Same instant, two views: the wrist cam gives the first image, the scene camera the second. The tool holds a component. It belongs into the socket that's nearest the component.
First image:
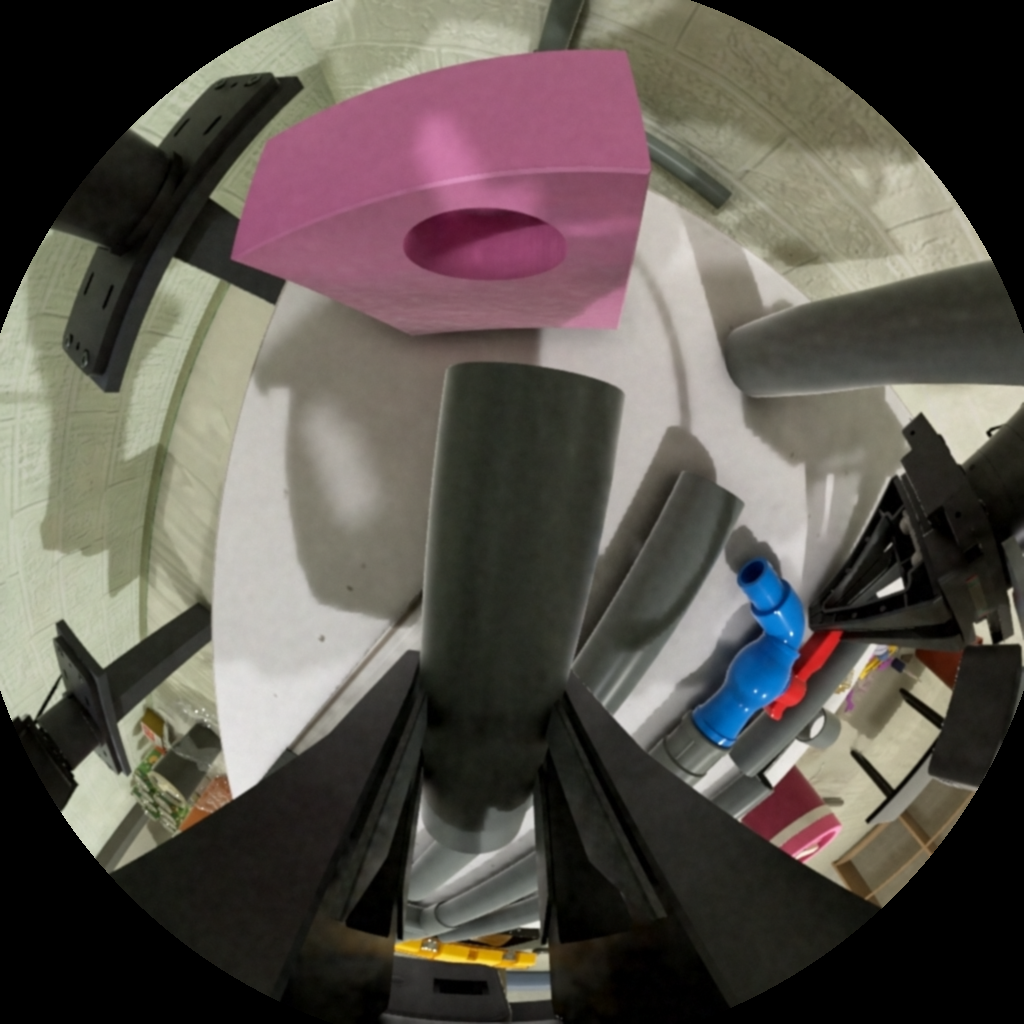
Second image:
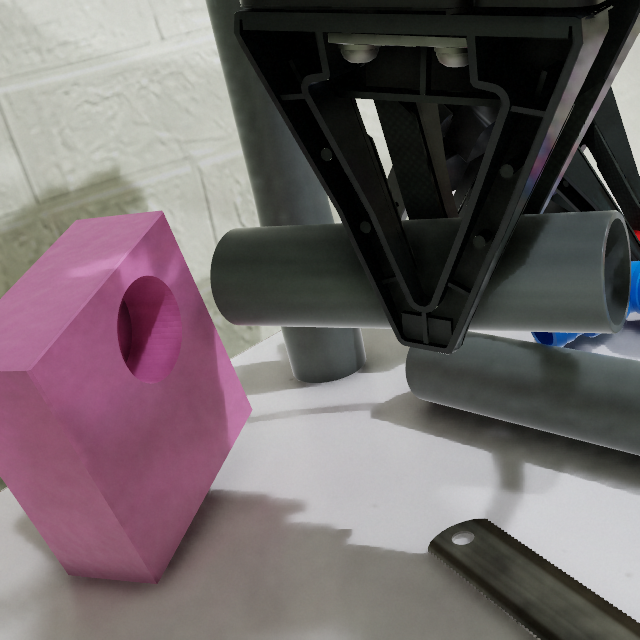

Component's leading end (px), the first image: [536, 381]
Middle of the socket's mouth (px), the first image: [485, 250]
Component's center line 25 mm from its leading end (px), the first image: [512, 544]
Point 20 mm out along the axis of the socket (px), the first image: [480, 349]
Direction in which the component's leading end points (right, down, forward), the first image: [0.14, -0.97, -0.22]
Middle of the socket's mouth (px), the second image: [151, 329]
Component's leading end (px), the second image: [239, 276]
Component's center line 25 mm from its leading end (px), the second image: [318, 275]
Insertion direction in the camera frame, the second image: [-0.90, 0.04, 0.43]
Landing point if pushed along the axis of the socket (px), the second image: [157, 282]
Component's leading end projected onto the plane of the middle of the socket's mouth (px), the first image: [539, 224]
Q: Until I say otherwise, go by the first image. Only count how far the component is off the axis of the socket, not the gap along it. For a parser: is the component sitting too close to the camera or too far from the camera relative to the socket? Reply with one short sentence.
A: It is too close to the camera.
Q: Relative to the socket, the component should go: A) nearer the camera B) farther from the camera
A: B
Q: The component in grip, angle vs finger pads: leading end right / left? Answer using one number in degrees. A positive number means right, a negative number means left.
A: 1.1
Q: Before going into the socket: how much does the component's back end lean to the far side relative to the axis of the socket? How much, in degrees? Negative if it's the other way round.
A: 0.6
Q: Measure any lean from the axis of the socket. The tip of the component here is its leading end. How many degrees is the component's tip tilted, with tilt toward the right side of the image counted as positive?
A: 6.4°
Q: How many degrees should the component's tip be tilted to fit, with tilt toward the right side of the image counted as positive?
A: -6.4°
